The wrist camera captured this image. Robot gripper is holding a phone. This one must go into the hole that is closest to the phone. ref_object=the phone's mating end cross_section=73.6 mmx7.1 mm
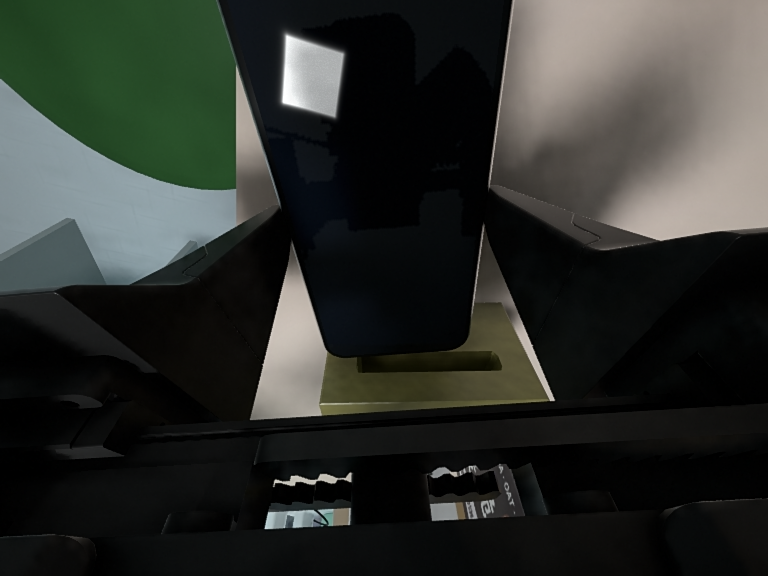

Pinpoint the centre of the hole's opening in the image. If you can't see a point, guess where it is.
(428, 361)
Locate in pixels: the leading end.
(396, 351)
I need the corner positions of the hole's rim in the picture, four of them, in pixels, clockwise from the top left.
(357, 352), (496, 350), (504, 370), (355, 373)
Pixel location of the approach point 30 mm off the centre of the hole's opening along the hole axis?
(435, 324)
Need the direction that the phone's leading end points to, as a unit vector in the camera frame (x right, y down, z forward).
[0.08, 0.80, 0.59]
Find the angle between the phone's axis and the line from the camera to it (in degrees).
41 degrees
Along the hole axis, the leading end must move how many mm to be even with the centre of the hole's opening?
9.8 mm
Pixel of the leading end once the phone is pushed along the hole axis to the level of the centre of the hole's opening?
(396, 362)
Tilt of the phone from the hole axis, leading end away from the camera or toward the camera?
Toward
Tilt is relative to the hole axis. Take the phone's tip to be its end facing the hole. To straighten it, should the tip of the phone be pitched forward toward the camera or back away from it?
The tip should be pitched back away from the camera.
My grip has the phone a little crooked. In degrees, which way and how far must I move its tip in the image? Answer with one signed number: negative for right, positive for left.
6°
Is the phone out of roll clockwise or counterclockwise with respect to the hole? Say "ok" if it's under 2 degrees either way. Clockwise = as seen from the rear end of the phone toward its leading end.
ok
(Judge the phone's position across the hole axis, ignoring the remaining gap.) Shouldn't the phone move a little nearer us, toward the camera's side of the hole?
No
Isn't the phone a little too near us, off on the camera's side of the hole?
Yes
